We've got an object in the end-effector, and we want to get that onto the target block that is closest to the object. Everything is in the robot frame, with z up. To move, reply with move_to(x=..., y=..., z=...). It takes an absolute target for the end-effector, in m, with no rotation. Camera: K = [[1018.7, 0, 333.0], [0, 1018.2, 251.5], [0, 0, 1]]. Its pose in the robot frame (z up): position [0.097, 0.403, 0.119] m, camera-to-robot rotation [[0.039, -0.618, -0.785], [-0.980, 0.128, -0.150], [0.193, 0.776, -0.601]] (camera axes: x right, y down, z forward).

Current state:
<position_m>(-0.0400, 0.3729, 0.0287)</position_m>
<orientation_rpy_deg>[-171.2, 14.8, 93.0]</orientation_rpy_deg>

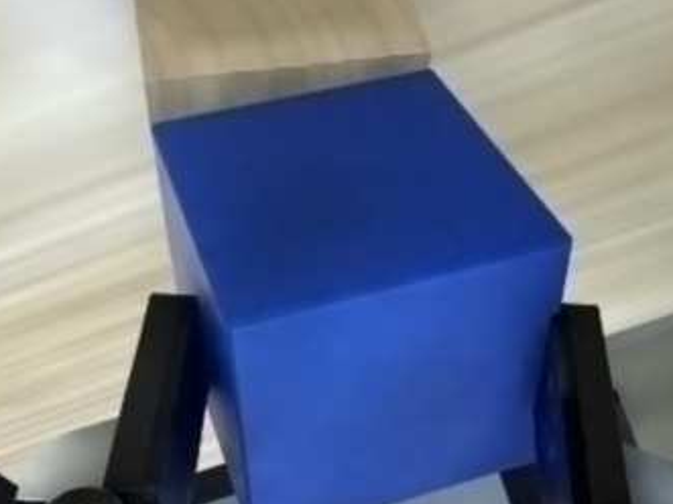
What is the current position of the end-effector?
(-0.0400, 0.3729, 0.0287)
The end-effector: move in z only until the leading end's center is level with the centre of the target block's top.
move_to(x=-0.0400, y=0.3729, z=0.0178)
